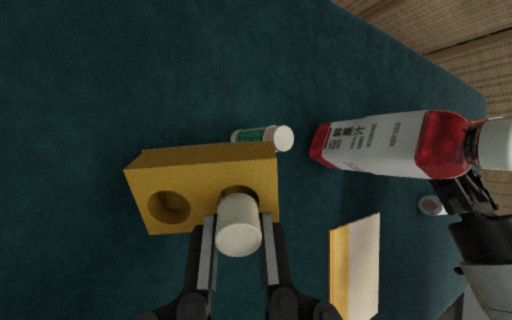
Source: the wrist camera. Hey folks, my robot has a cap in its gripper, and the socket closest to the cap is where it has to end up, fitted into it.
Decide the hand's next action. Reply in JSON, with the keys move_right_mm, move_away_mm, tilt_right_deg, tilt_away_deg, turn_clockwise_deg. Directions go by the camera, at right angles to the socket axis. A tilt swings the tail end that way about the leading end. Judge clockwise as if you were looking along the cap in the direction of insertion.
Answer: {"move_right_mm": 0.0, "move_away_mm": 0.1, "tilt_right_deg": -4, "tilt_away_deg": -1, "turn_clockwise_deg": 0}
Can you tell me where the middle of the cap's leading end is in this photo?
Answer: [237, 208]
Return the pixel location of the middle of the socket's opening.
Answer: [238, 202]
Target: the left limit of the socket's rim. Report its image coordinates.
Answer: [216, 201]
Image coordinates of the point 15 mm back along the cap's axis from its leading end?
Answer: [238, 226]
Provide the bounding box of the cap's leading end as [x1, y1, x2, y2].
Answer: [217, 192, 257, 223]
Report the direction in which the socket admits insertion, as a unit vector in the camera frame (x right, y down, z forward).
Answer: [-0.03, -0.44, 0.90]
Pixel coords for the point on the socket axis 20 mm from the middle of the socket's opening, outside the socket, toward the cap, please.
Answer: [236, 224]
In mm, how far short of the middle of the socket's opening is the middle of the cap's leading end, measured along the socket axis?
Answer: 6.2 mm
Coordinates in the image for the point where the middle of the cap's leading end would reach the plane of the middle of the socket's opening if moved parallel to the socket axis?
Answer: [238, 202]
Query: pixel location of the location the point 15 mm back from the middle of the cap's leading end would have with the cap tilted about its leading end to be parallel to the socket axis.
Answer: [236, 225]
